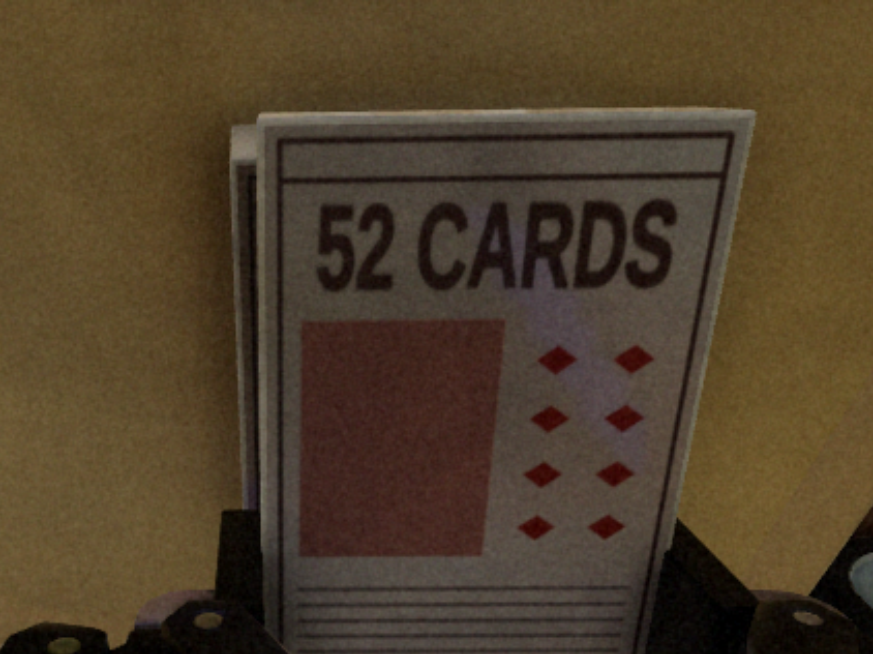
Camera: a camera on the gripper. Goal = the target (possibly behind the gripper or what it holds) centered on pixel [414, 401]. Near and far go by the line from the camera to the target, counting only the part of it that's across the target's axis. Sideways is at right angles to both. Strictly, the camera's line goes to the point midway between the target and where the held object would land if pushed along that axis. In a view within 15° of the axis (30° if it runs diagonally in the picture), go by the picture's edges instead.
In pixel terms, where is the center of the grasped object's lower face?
(453,400)

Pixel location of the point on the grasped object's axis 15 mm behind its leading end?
(472,431)

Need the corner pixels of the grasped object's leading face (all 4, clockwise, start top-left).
(256,112), (699,106), (609,626), (262,628)

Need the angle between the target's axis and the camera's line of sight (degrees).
33°

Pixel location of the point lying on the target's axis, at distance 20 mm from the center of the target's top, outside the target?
(431,465)

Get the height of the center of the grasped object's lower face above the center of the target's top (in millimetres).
12.8 mm

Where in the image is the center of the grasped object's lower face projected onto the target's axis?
(425,440)

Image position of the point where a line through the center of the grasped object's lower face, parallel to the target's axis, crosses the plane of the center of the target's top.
(441,362)

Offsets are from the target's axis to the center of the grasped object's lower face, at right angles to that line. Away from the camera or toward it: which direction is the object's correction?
Away from the camera.

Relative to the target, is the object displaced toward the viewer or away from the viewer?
Toward the viewer

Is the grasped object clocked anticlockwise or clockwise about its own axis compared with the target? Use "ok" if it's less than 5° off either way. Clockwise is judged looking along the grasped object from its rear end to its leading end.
ok

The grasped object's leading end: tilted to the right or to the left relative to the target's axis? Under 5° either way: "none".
none

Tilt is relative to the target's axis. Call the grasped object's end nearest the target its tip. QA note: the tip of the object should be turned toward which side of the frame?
Right

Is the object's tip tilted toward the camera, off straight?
No.

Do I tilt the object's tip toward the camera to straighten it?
Yes.
